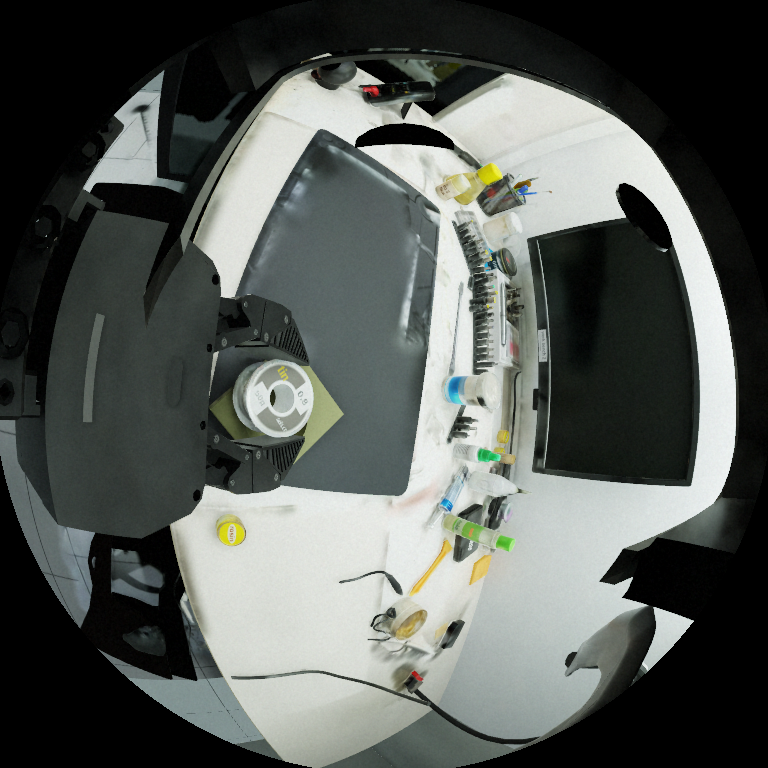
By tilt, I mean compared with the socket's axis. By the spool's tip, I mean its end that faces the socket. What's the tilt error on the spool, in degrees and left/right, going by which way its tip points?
13° left

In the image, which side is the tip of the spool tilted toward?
Left

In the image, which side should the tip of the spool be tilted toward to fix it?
Right

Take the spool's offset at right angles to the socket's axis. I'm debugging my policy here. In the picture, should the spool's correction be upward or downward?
Downward

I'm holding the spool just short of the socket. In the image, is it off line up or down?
up

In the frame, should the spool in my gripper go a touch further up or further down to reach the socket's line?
down

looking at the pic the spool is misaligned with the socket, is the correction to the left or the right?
to the right

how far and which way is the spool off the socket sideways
12.5 mm left

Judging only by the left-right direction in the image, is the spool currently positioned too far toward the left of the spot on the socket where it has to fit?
Yes
